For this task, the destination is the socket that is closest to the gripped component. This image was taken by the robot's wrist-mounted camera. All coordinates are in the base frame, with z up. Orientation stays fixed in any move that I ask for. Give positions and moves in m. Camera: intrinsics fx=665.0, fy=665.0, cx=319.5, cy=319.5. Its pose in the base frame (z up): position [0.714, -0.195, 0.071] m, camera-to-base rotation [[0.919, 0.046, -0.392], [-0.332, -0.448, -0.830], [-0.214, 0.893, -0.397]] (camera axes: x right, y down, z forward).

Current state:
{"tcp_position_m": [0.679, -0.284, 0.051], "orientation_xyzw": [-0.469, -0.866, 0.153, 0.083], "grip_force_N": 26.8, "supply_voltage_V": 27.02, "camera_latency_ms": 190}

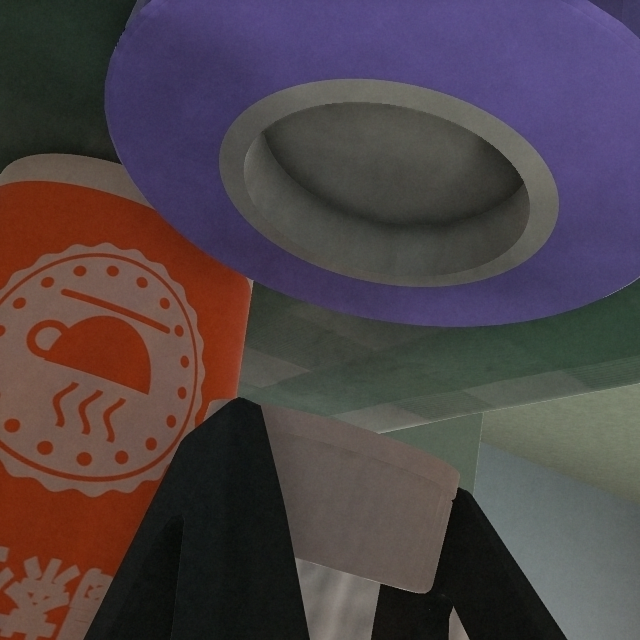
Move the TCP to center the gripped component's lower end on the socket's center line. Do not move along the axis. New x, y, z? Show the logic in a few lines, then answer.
Now at [0.679, -0.284, 0.051]
Move by [0.008, 0.019, 0.000]
x: 0.679 + 0.008 = 0.687
y: -0.284 + 0.019 = -0.265
z: 0.051 + 0.000 = 0.051
=> [0.687, -0.265, 0.051]
